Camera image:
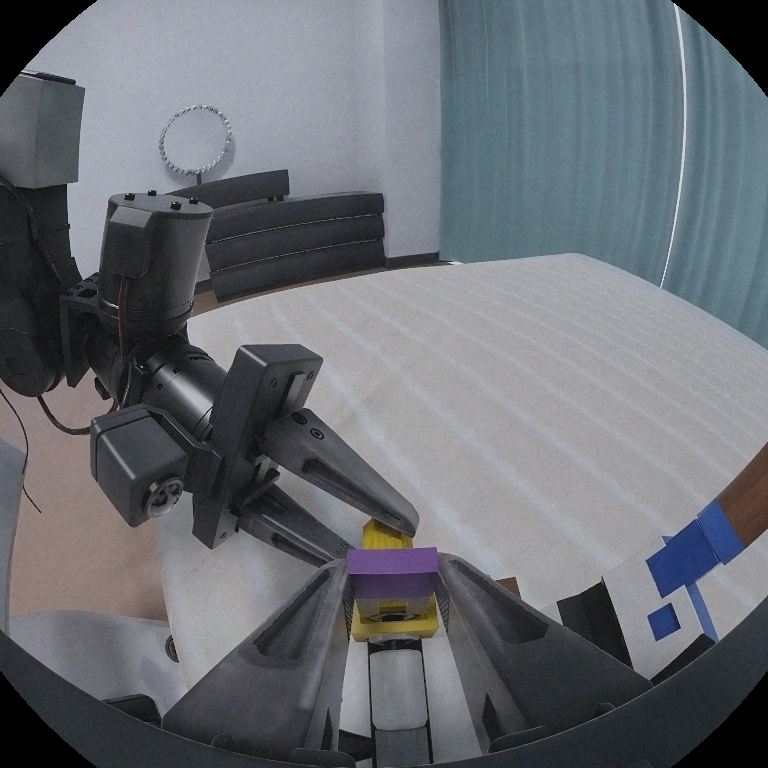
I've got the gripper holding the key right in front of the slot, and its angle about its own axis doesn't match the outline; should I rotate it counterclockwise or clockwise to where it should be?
Rotate it 2.1° counterclockwise.

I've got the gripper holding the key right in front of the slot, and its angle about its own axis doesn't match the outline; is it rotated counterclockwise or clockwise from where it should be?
It's rotated 2.1° clockwise from where it should be.

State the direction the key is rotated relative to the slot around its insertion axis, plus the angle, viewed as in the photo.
clockwise, 2.1°

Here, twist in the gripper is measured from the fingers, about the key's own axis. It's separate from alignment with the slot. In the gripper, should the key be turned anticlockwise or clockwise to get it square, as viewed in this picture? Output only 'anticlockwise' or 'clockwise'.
anticlockwise

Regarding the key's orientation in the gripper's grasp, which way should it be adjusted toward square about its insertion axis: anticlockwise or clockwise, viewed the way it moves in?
Anticlockwise

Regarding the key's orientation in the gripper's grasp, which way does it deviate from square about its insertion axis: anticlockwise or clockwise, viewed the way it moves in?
Clockwise

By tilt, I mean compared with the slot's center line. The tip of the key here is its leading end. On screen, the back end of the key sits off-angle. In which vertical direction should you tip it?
Down

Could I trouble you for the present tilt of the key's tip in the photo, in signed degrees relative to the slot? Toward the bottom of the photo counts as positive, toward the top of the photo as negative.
+4.7°
